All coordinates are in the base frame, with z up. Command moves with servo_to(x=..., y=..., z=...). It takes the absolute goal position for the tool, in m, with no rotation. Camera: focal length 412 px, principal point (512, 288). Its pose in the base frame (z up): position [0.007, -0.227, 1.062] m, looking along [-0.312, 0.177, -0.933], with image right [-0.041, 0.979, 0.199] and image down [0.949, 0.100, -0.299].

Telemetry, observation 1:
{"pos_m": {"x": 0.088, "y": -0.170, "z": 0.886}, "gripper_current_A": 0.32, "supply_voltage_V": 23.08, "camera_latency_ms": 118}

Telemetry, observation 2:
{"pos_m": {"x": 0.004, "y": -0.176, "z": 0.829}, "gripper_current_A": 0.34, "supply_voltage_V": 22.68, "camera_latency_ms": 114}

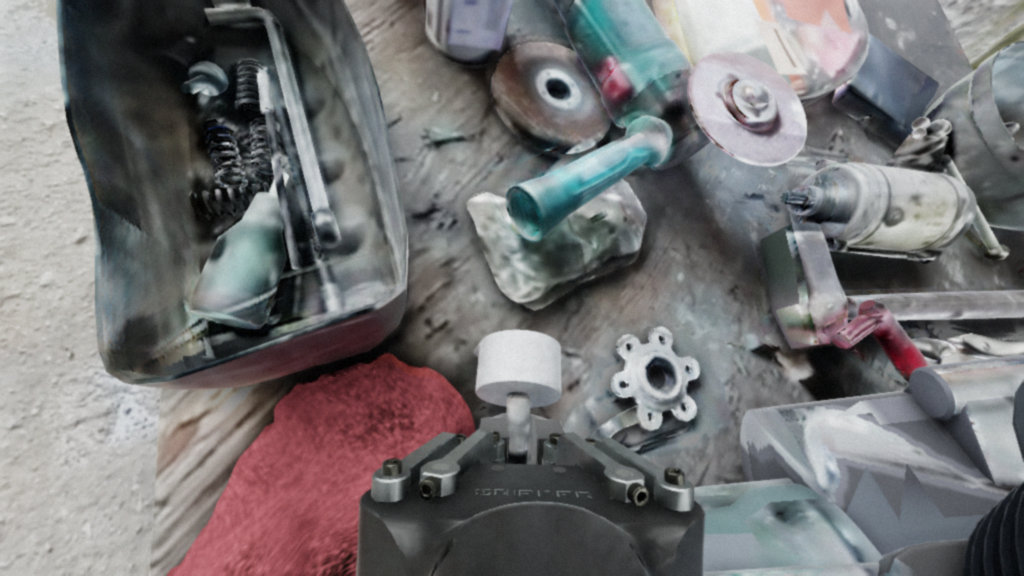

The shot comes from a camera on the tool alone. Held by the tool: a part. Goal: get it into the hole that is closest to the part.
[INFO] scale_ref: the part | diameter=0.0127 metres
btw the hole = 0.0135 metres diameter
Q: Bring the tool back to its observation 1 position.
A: servo_to(x=0.088, y=-0.170, z=0.886)
